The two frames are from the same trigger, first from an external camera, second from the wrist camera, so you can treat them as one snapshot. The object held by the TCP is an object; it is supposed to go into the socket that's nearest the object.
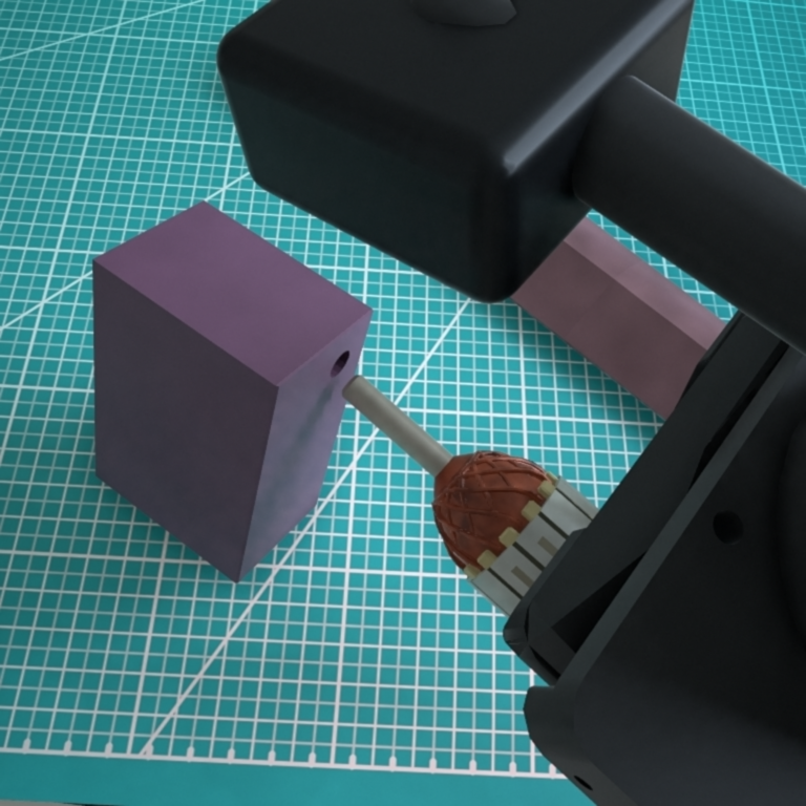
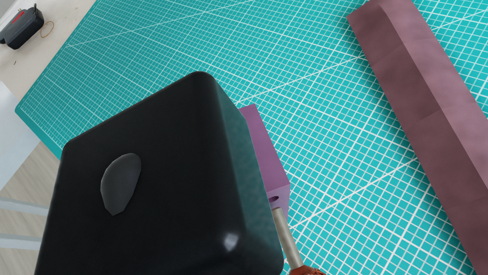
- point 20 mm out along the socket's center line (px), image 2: (287, 239)

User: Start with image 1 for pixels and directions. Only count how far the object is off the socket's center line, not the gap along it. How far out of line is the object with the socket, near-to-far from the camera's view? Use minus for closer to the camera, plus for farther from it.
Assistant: +2 mm

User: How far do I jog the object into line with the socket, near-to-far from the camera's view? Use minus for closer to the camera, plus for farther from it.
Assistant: -2 mm
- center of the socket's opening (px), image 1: (340, 364)
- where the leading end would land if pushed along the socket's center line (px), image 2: (271, 202)
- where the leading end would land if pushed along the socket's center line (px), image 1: (336, 374)
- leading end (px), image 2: (274, 208)
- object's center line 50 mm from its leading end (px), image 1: (516, 531)

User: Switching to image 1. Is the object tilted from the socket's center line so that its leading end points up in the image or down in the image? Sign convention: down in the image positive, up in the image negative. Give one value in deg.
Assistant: -8

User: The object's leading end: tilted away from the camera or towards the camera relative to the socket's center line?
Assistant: towards

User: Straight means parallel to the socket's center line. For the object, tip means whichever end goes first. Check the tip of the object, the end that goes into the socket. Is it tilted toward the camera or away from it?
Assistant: Toward the camera
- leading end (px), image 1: (348, 383)
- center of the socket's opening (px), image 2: (272, 199)
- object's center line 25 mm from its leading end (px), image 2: (294, 259)
